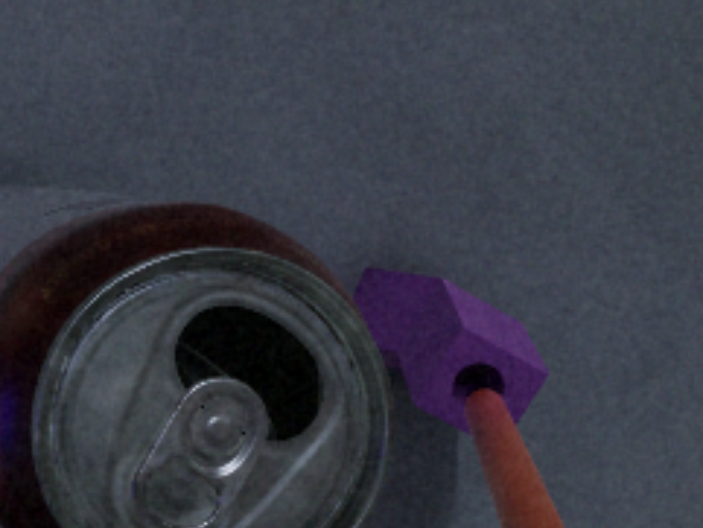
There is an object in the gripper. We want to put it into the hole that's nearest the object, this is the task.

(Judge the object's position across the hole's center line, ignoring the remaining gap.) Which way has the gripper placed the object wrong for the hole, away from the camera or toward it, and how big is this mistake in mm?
Toward the camera, 3.1 mm.
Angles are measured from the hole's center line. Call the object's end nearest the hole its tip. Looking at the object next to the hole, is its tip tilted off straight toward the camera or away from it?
Its tip is tilted off away from the camera.
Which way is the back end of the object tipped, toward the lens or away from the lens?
Toward the lens
